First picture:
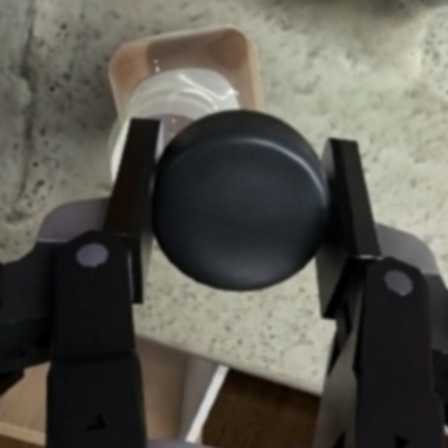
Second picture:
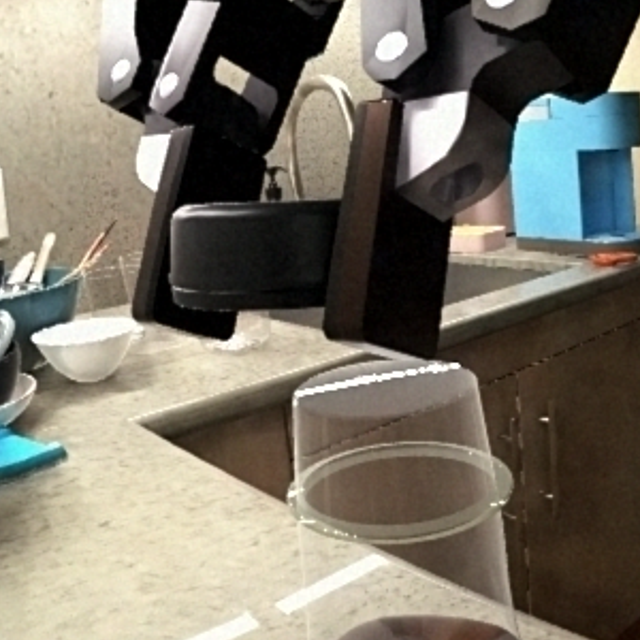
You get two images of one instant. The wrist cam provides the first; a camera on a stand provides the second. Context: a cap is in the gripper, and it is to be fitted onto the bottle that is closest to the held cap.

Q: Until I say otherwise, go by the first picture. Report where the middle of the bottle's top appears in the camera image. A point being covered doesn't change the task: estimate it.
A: [169, 172]
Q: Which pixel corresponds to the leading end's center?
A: [238, 189]
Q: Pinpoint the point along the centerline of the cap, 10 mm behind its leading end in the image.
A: [239, 208]
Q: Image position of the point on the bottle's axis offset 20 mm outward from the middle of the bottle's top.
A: [161, 197]
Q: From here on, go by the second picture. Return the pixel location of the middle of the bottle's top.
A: [384, 384]
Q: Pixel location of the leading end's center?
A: [287, 296]
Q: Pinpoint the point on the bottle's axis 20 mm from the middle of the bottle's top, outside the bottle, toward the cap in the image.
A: [373, 265]
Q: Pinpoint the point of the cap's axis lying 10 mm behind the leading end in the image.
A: [284, 238]
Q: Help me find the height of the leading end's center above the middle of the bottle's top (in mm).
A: 14.7
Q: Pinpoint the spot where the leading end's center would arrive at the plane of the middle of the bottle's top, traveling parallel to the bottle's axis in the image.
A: [296, 377]
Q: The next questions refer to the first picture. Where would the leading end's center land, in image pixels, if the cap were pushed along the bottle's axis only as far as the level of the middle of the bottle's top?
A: [237, 172]
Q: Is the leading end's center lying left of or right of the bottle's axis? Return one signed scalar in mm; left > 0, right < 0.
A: -17.5
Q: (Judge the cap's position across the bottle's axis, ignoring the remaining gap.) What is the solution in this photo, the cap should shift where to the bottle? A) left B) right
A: A
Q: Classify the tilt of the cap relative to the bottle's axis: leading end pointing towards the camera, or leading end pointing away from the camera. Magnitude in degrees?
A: 6° towards
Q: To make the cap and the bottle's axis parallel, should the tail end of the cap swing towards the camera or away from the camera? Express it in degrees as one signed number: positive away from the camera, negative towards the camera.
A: -6
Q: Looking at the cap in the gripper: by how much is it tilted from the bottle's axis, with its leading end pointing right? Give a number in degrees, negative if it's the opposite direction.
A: -1
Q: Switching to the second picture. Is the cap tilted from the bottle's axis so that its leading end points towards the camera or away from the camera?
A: towards
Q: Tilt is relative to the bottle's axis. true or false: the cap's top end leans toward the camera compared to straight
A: false
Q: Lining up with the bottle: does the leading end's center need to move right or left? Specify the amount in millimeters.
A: 14.8 mm right
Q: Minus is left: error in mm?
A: -14.8 mm
